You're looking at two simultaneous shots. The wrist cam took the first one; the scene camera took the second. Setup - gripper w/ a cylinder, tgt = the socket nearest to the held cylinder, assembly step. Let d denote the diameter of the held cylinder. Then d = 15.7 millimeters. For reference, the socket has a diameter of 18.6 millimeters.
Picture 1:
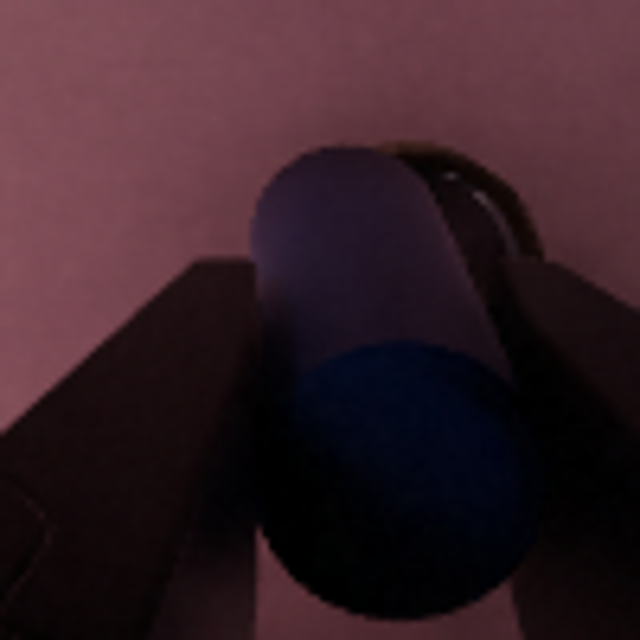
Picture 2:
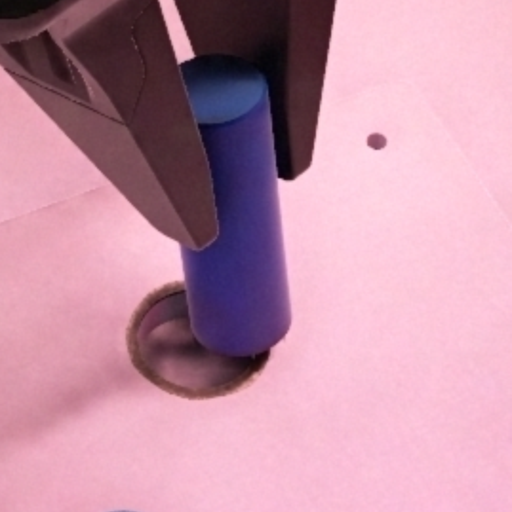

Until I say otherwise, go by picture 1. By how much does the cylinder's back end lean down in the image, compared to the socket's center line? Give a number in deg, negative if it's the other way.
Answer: 13
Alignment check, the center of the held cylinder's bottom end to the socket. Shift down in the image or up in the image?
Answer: down
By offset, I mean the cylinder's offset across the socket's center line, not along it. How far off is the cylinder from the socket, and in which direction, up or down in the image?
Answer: 3.6 mm up
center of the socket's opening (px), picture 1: (412, 279)
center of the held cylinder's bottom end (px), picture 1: (345, 237)
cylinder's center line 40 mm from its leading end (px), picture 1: (387, 422)
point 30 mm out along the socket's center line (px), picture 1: (456, 310)
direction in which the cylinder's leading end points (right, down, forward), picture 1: [0.01, -0.16, 0.99]
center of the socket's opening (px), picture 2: (197, 338)
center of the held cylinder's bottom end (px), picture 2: (241, 321)
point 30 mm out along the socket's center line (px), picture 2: (210, 227)
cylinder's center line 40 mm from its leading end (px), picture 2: (217, 134)
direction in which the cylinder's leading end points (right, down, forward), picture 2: [0.14, 0.70, 0.70]
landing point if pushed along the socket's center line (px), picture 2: (240, 332)
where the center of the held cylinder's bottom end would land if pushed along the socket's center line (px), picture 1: (343, 236)
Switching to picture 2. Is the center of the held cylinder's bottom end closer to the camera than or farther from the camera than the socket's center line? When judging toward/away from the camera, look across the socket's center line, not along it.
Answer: farther
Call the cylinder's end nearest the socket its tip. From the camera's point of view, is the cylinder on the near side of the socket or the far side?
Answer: The far side.
